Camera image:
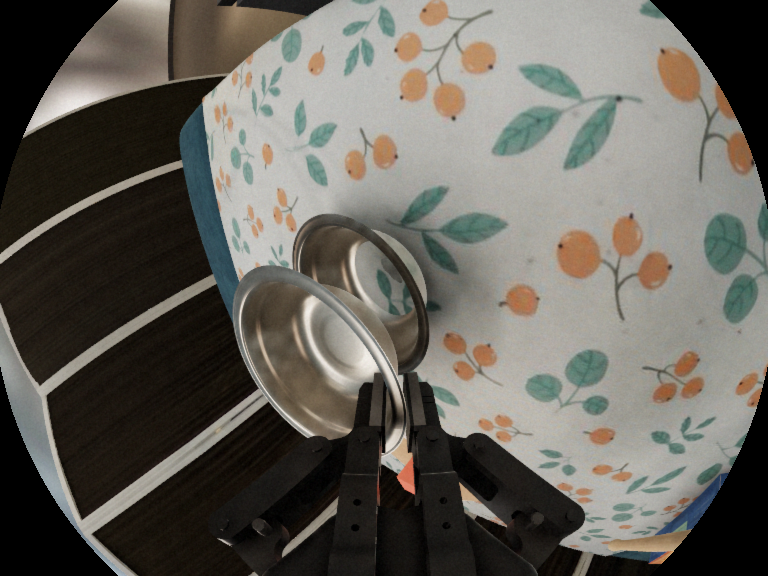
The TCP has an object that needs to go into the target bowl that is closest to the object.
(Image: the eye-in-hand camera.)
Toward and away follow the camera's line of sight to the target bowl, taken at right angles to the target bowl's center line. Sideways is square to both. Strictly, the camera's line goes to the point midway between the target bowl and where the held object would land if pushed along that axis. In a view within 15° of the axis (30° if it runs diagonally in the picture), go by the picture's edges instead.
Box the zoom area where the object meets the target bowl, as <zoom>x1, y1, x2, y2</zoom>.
<zoom>200, 140, 530, 470</zoom>
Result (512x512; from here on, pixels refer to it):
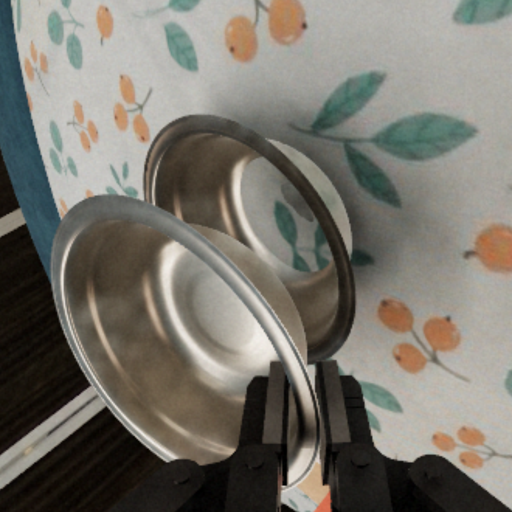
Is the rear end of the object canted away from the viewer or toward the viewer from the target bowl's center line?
toward
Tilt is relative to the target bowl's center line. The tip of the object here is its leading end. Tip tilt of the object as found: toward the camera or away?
As found, the tip is tilted 13.2° away from the camera.
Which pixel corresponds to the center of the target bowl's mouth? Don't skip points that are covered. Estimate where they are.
(230, 253)
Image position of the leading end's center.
(224, 313)
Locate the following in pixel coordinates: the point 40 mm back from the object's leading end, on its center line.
(164, 362)
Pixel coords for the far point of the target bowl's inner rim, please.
(188, 290)
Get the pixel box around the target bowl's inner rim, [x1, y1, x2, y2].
[152, 132, 340, 355]
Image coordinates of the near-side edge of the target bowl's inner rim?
(300, 192)
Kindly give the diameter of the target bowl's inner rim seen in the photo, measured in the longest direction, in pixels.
254 px
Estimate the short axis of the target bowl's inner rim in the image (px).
145 px
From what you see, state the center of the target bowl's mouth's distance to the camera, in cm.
19.6 cm
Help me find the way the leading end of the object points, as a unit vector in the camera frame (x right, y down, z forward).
[0.47, -0.33, 0.82]
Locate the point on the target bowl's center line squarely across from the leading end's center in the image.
(198, 276)
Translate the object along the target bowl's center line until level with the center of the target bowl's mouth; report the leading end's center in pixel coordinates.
(255, 288)
